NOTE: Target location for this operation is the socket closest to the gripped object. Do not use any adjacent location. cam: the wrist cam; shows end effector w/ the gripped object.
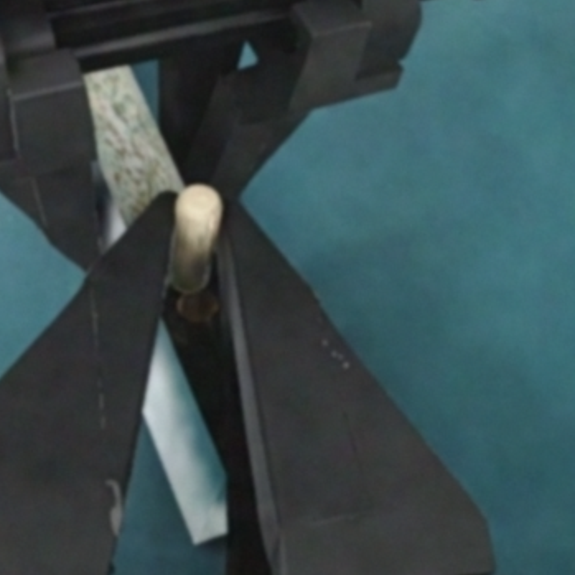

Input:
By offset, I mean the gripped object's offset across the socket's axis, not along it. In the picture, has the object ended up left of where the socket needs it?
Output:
Yes

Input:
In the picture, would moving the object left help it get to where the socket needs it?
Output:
No

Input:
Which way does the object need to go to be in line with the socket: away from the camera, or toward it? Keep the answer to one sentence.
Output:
It needs to go toward the camera.

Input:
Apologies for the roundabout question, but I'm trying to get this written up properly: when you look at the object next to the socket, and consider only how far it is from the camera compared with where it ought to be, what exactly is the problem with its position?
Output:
It's too far from the camera

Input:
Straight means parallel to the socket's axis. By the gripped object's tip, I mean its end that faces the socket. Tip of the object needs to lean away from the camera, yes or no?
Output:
Yes

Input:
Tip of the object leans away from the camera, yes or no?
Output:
No
